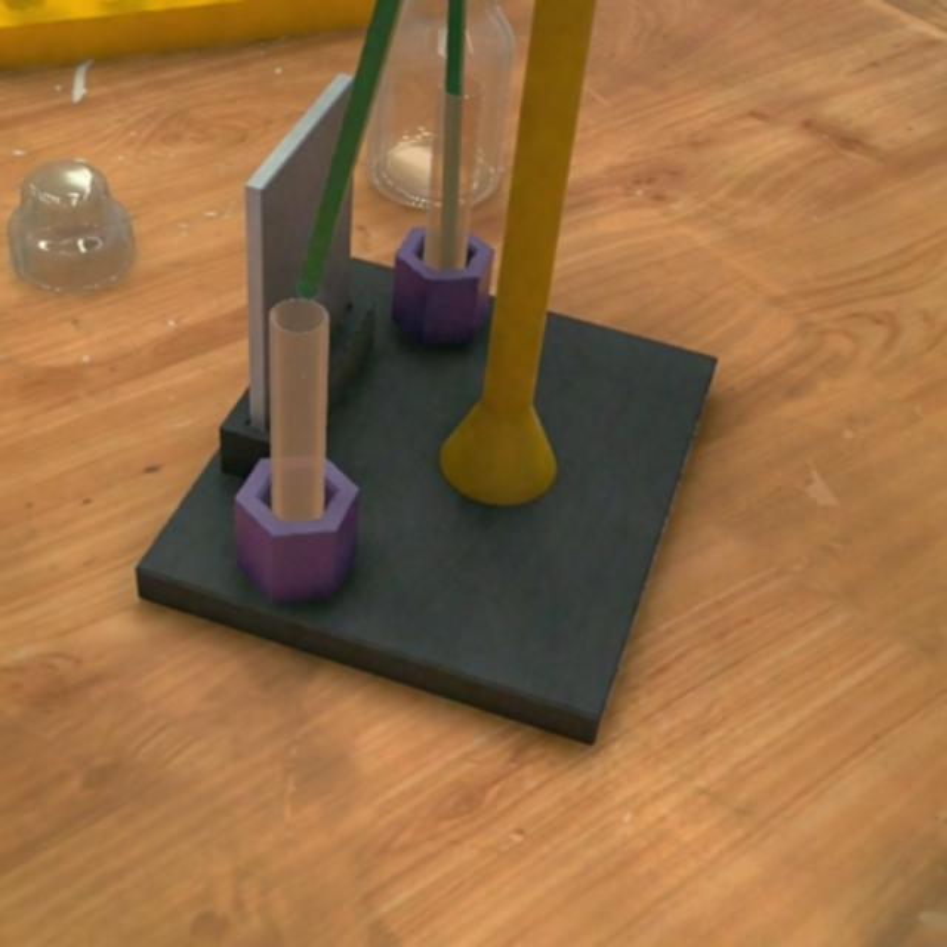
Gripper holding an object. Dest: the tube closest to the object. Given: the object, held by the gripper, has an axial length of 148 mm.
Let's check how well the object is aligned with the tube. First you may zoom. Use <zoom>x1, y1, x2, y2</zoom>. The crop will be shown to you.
<zoom>200, 160, 410, 370</zoom>
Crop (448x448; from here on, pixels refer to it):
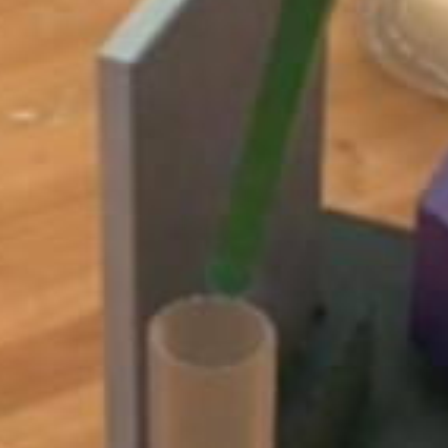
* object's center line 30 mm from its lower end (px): [288, 71]
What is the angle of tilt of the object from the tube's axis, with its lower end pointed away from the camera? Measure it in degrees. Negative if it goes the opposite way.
9
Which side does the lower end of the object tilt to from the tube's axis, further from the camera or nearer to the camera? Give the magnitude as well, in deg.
further, 9°
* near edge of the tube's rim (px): [211, 366]
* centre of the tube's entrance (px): [211, 332]
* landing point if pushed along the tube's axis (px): [225, 320]
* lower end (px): [226, 290]
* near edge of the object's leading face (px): [225, 306]
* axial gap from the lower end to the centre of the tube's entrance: 3.7 mm
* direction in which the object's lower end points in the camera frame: [-0.28, 0.57, 0.77]
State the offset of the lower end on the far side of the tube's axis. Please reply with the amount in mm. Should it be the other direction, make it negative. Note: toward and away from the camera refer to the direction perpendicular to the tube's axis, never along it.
2.1
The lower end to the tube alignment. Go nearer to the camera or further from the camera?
nearer
